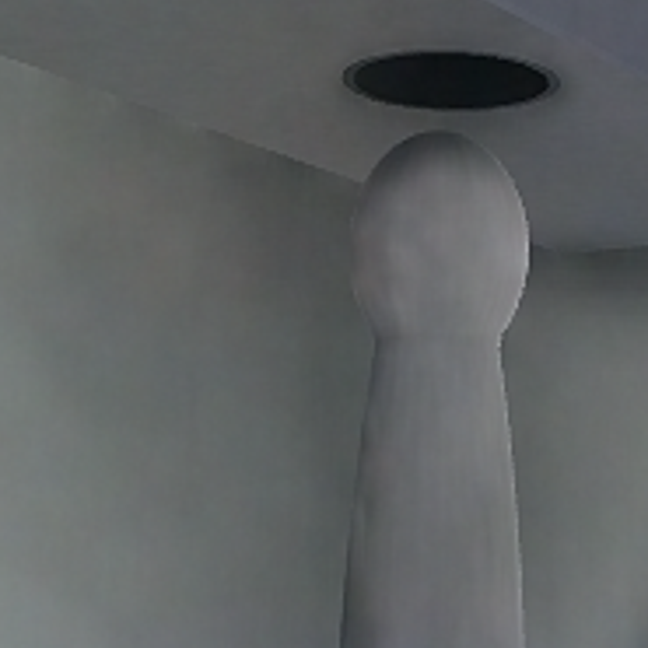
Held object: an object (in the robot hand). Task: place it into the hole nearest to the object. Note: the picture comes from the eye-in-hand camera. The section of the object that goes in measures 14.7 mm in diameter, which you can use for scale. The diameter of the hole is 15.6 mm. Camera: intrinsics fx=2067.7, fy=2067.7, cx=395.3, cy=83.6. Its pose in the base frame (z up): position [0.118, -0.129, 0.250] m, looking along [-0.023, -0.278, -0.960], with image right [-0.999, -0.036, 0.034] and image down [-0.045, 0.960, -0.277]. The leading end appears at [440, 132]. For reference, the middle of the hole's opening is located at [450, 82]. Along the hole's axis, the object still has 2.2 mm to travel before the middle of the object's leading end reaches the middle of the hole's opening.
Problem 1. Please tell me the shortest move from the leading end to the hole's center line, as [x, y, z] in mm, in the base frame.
[-0.3, 0.0, 7.4]
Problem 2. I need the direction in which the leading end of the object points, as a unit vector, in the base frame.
[0.01, -1.00, 0.00]
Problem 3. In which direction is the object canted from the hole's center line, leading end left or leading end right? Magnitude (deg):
Left, 1°
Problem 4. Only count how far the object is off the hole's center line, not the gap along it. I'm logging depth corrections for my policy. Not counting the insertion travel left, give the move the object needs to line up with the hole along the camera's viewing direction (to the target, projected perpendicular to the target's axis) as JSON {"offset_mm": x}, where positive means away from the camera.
{"offset_mm": -7.4}
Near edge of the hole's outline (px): [451, 53]
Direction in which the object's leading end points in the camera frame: [0.02, -0.96, 0.27]
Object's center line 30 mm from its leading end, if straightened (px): [428, 500]
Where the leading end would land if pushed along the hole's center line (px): [441, 106]
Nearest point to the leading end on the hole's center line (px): [449, 108]
